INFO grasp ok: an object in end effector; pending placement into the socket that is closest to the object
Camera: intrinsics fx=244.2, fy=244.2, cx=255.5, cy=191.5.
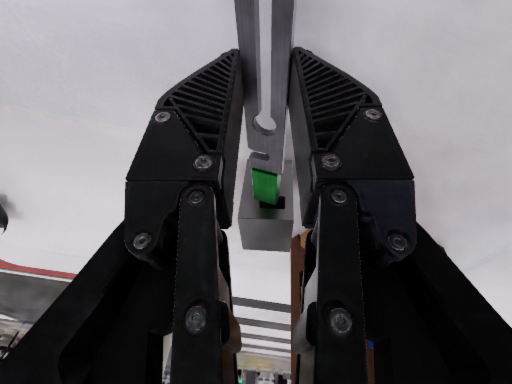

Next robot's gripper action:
Tilt the object's back end 7° to the far side, pivoting on its leading end. Twist it 16° counterclockwise, as seen from its back end. Move the object 4.0 mm right and 1.7 mm to the near side. Then push it straight in.
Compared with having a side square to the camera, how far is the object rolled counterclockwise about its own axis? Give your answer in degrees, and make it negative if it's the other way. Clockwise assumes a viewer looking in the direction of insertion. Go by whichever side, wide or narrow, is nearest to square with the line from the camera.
-20
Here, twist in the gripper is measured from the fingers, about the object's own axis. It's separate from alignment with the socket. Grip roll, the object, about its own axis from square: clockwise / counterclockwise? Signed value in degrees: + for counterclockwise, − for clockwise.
-19
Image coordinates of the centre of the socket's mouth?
(271, 202)
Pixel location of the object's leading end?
(266, 197)
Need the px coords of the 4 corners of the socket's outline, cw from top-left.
(259, 195), (285, 196), (285, 209), (257, 208)
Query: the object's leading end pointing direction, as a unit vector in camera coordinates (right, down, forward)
[0.04, 0.57, 0.82]
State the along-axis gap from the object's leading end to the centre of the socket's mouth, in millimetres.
3.8 mm
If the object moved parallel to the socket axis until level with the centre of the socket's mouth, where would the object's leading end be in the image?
(266, 200)
